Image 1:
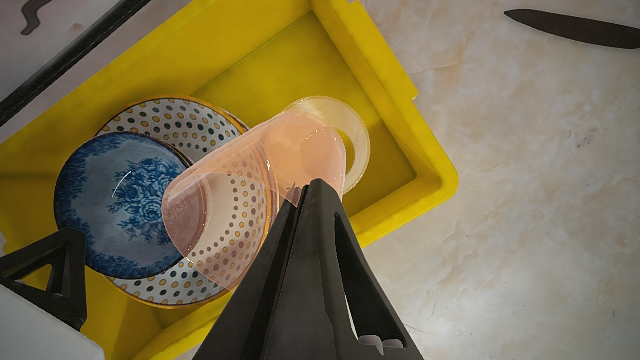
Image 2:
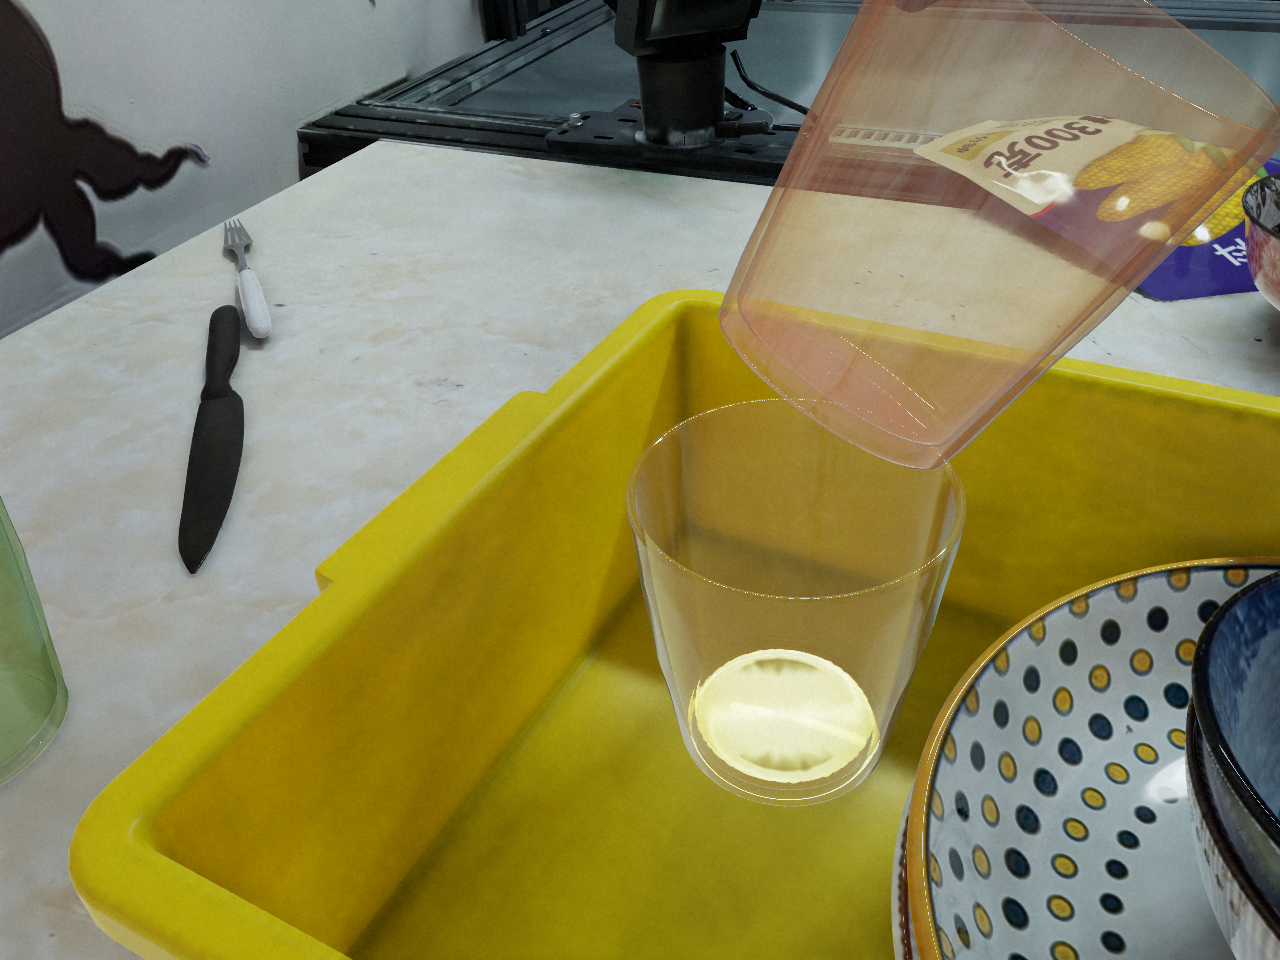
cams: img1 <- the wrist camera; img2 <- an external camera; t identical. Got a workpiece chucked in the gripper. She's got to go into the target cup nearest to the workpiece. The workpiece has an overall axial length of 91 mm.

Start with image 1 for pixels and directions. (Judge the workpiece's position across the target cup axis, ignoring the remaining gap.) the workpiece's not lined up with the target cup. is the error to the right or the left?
to the left
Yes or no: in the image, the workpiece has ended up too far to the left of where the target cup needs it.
Yes
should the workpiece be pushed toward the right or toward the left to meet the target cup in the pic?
toward the right
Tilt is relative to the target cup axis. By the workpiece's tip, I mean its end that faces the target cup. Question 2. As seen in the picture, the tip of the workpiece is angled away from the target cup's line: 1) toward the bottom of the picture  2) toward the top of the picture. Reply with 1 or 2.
2
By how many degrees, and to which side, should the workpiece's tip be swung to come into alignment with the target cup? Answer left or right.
9 degrees, left
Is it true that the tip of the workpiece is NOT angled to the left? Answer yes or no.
yes
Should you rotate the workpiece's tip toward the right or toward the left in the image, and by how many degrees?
Toward the left, 9°
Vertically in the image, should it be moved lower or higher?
Higher
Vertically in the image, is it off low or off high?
Low
